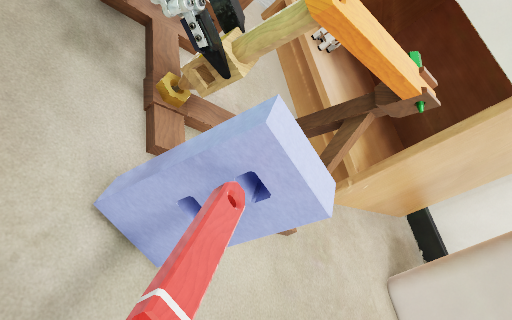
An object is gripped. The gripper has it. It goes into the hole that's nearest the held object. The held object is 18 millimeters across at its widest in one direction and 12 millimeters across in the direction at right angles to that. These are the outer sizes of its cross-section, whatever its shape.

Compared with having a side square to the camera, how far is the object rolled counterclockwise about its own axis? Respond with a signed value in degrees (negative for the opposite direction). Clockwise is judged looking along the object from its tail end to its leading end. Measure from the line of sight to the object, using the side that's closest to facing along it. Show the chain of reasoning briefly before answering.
Across its leading end, its midline runs from (228, 183) to (239, 197)
Square to the camera, that would run from (226, 186) to (241, 194)
So it's rolled about 26° clockwise
Answer: -26

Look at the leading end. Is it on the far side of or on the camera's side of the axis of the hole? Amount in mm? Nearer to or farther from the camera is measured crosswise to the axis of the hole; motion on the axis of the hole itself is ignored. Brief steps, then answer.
Leading end at (233, 190), hole at (252, 187)
Gap along the axis ≈ 12.3 mm
Pushed straight in, it lands at (239, 177)
Its miss has a component of 4.1 px towards the camera
Scale that way ≈ 1.22 px/mm
Offset = 4.1 / 1.22 = 3.4 mm
Answer: camera's side, 3.4 mm

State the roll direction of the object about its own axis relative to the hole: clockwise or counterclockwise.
counterclockwise

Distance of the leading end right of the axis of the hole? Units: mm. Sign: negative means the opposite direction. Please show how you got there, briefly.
Leading end at (233, 190), hole at (252, 187)
Gap along the axis ≈ 12.3 mm
Pushed straight in, it lands at (239, 177)
Its miss has a component of 15.6 px left
Scale that way ≈ 1.64 px/mm
Offset = 15.6 / 1.64 = 9.5 mm
Answer: -9.5

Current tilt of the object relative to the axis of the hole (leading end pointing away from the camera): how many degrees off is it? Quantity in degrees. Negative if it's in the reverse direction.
13

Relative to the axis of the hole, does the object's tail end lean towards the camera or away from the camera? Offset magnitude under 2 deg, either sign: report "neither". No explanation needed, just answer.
towards

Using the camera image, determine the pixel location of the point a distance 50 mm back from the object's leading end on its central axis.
(206, 239)

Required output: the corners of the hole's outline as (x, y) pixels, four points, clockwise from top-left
(232, 178), (253, 169), (272, 196), (251, 203)

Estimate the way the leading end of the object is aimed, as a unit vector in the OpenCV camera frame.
[0.20, -0.37, 0.91]

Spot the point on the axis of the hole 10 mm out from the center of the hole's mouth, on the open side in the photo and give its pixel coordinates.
(248, 198)

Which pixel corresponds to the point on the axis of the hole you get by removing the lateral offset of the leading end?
(247, 200)
